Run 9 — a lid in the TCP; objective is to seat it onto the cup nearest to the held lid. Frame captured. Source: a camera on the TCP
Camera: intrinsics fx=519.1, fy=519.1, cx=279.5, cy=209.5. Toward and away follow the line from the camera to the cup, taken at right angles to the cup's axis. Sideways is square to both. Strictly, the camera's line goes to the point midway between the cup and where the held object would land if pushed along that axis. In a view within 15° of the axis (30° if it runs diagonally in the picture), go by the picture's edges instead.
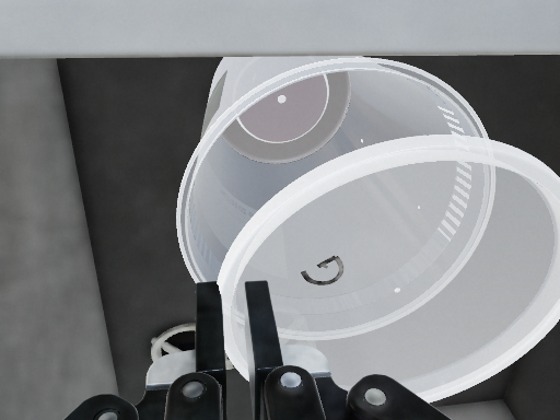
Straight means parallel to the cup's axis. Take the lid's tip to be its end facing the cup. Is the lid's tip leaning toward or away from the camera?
It's leaning toward the camera.
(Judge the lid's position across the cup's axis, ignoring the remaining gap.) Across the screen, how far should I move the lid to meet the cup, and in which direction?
6 mm to the left
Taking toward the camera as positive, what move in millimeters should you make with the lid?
15 mm
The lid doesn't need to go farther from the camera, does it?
No, it doesn't.
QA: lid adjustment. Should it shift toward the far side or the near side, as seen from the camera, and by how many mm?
Near side, 15 mm
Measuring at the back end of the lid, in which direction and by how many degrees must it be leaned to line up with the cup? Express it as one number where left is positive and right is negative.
-4°
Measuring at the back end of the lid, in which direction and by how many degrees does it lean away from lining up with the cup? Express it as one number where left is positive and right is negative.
+4°
